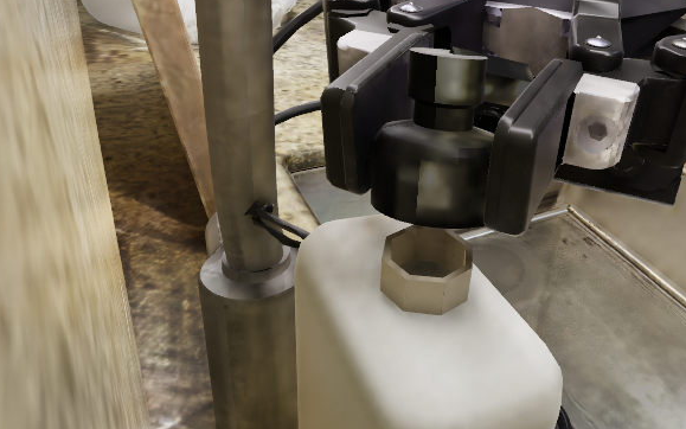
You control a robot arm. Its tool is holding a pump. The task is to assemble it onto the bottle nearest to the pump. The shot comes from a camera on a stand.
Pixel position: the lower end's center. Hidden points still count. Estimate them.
(435, 207)
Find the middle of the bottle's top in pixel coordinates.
(428, 251)
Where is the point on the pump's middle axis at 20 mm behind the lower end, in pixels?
(443, 108)
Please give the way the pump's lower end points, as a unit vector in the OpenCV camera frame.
[-0.10, 0.95, 0.31]
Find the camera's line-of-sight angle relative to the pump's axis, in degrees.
68
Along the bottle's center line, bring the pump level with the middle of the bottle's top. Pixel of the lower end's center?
(430, 252)
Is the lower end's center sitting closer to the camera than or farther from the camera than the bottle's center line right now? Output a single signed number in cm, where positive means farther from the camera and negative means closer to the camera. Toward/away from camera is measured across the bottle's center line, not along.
-0.01
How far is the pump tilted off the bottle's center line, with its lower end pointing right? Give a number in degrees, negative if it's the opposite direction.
1
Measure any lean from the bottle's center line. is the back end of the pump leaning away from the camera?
yes
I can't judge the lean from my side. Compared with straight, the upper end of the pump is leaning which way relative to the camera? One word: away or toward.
away
